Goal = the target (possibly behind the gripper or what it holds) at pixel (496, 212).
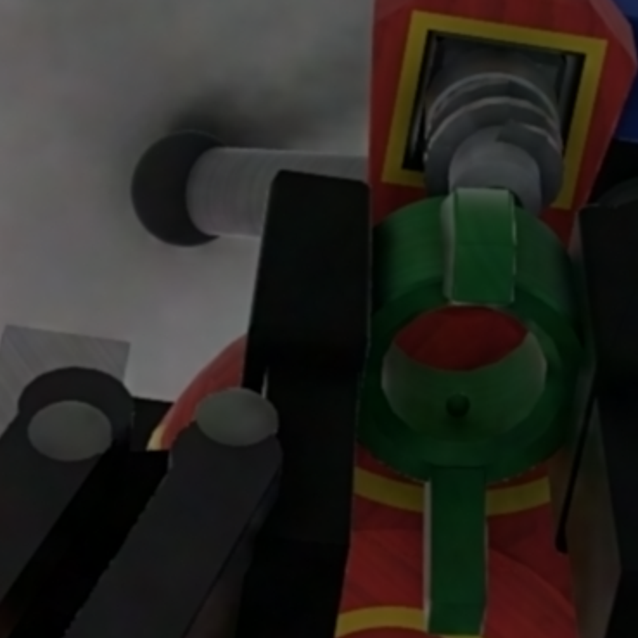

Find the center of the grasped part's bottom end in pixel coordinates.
(458, 295)

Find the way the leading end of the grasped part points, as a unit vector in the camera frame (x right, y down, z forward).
[-0.04, -0.36, 0.93]

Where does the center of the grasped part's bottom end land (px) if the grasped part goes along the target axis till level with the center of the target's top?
(457, 268)

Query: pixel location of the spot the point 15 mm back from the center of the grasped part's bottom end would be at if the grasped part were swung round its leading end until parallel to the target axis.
(464, 427)

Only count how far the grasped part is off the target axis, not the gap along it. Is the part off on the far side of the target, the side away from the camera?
Yes

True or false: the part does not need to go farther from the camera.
True

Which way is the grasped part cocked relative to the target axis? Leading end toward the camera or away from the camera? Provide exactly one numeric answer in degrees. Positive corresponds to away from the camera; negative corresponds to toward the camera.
2

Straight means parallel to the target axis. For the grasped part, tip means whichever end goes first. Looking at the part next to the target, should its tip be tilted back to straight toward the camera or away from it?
Its tip should be tilted back toward the camera.

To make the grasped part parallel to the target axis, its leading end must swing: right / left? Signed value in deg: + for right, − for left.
1

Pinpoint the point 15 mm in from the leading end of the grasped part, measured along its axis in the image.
(467, 420)
